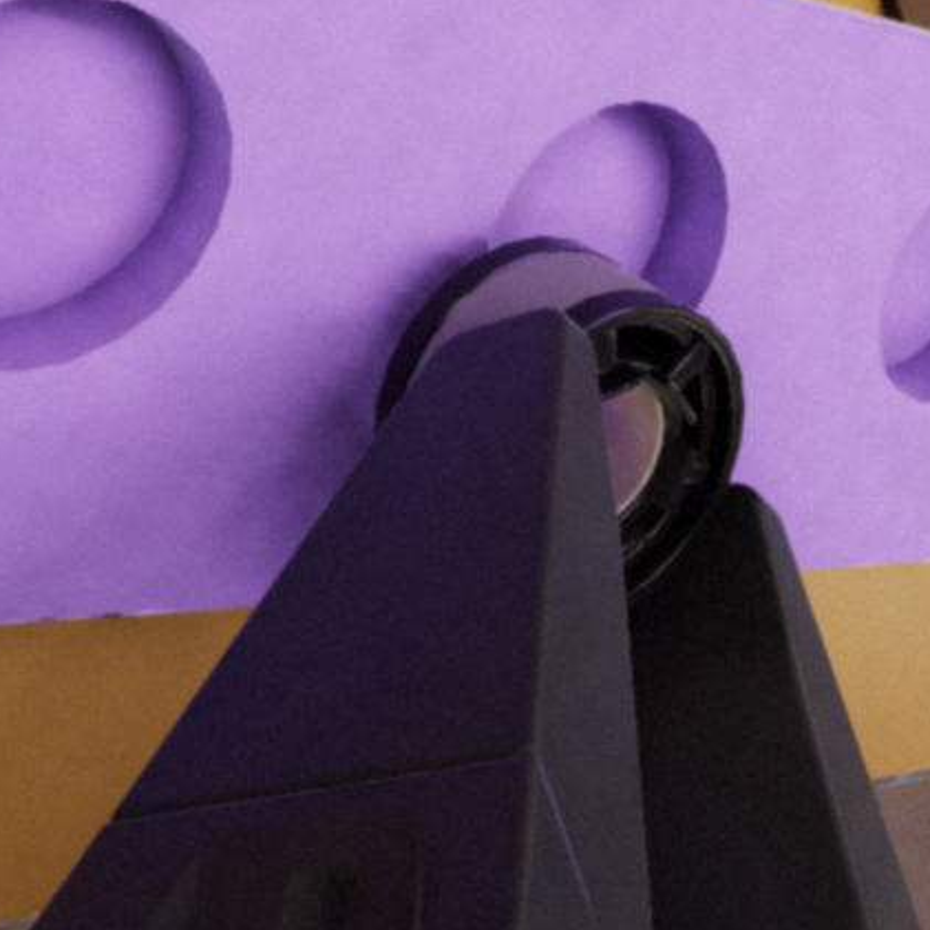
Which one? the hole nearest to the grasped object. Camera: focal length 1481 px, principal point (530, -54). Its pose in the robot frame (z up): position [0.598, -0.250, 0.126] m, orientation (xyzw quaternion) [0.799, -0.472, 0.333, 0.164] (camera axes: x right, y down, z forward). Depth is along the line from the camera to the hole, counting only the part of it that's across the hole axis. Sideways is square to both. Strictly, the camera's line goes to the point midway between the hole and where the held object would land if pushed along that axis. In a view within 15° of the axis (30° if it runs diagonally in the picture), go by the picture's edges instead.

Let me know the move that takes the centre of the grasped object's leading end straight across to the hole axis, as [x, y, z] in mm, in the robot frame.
[13.1, -7.0, 4.1]
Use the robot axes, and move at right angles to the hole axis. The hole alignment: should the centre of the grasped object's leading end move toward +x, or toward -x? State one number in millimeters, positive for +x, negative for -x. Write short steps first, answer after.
Move toward the bottom of the picture ≈ -14.2 mm, along [-0.95, 0.08, -0.30]
Move away from the viewer ≈ 5.9 mm, along [-0.07, -1.00, -0.02]
x: -14.2 × -0.95 + 5.9 × -0.07 = 13.1 mm
Answer: 13.1
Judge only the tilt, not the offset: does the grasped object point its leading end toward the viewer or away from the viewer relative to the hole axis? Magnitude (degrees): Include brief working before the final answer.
If it were straight, the grasped object would be seen about 44° from end-on
It's seen about 45° from end-on
Its rear end leans 45 - 44 = 1° away from the viewer, so its leading end points toward the viewer
Answer: Toward, 1°
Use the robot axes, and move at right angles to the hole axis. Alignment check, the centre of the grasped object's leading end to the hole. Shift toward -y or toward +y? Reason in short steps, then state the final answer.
Move toward the bottom of the picture ≈ -14.2 mm, along [-0.95, 0.08, -0.30]
Move away from the viewer ≈ 5.9 mm, along [-0.07, -1.00, -0.02]
y: -14.2 × 0.08 + 5.9 × -1.0 = -7.0 mm
Answer: -y
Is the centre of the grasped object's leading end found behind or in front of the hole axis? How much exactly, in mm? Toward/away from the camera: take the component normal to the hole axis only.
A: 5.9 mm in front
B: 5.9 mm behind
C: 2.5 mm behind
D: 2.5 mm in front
A
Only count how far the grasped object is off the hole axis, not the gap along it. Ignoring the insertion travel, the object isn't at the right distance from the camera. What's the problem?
It's too close to the camera.
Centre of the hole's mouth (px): (612, 248)
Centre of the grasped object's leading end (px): (512, 386)
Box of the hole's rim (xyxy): [482, 101, 728, 391]
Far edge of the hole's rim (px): (694, 313)
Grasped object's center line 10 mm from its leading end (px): (586, 444)
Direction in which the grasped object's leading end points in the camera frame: [-0.57, -0.21, 0.79]
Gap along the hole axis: 5.4 mm
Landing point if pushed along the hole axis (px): (477, 357)
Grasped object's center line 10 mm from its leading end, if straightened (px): (583, 445)
